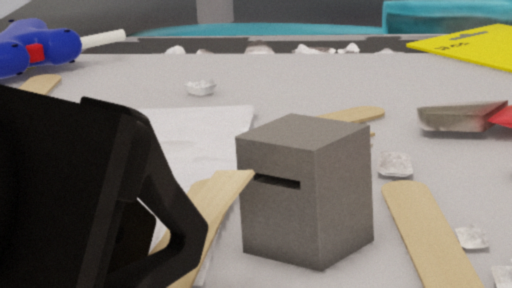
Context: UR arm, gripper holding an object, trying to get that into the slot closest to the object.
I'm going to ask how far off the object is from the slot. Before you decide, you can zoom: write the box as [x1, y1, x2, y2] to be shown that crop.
[170, 80, 330, 240]
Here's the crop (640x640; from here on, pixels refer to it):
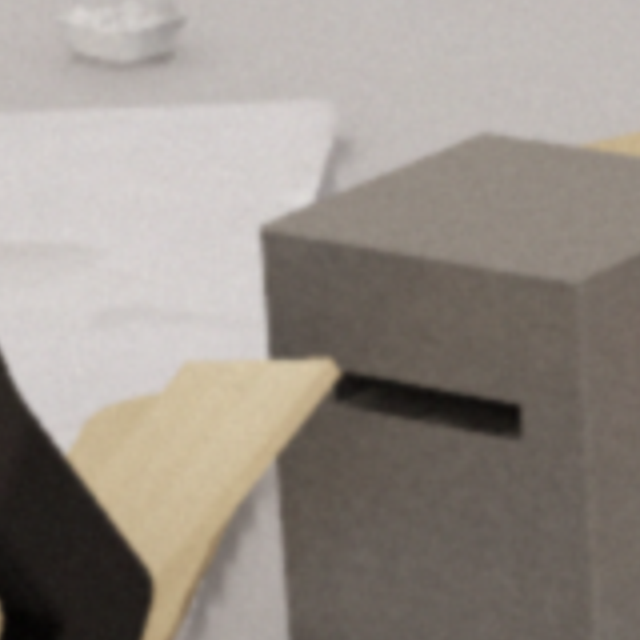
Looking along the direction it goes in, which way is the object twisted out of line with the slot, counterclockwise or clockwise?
It's twisted 14° counterclockwise out of line.
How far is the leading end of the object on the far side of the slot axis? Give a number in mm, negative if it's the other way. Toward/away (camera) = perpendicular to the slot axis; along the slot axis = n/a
-6.3
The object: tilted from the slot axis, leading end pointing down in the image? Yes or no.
No
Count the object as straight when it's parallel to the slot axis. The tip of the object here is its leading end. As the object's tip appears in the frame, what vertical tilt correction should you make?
Tip tilted down
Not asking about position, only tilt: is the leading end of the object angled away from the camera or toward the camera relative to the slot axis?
Toward
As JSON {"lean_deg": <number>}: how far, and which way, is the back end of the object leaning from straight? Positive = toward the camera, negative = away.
{"lean_deg": -16}
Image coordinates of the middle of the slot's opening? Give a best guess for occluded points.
(426, 404)
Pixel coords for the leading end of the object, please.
(262, 367)
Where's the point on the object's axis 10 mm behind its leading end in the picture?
(194, 452)
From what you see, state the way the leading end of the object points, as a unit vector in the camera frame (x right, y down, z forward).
[0.55, -0.68, 0.48]
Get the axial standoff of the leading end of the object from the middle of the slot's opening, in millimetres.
23.3 mm
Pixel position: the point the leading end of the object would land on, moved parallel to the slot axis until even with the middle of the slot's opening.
(433, 290)
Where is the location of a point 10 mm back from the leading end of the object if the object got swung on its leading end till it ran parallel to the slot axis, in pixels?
(184, 402)
